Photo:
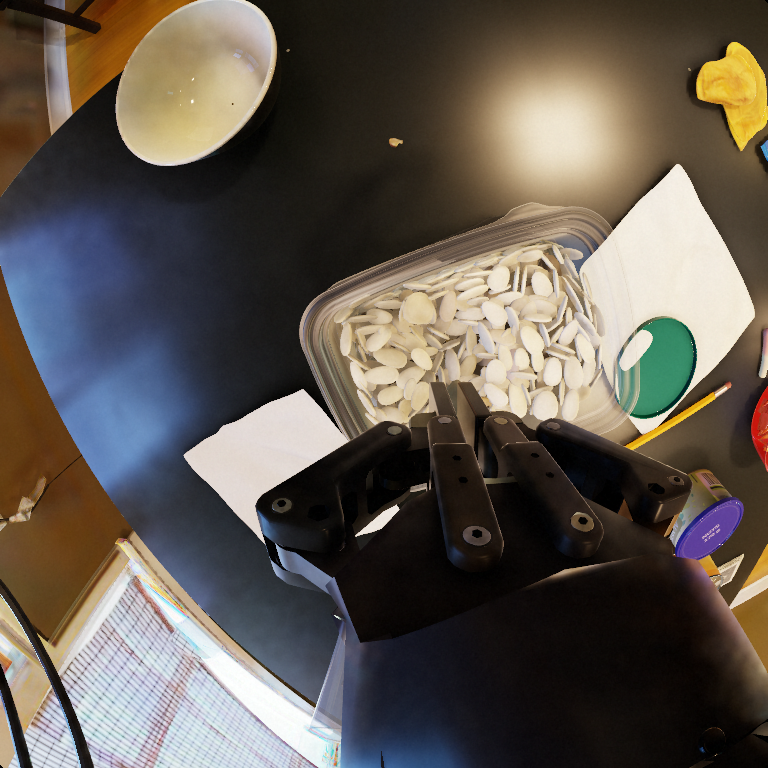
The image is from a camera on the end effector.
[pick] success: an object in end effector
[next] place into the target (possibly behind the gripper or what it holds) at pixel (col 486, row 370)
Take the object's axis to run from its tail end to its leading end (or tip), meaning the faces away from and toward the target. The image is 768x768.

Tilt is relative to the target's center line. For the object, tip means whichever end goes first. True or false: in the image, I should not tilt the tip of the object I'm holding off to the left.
True

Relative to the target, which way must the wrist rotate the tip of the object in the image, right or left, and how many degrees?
Right, 14 degrees

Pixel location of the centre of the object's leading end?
[453, 400]

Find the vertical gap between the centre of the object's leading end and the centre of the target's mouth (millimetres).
32 mm

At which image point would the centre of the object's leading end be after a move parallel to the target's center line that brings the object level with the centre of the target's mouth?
[448, 373]

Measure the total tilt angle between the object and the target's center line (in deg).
16 degrees
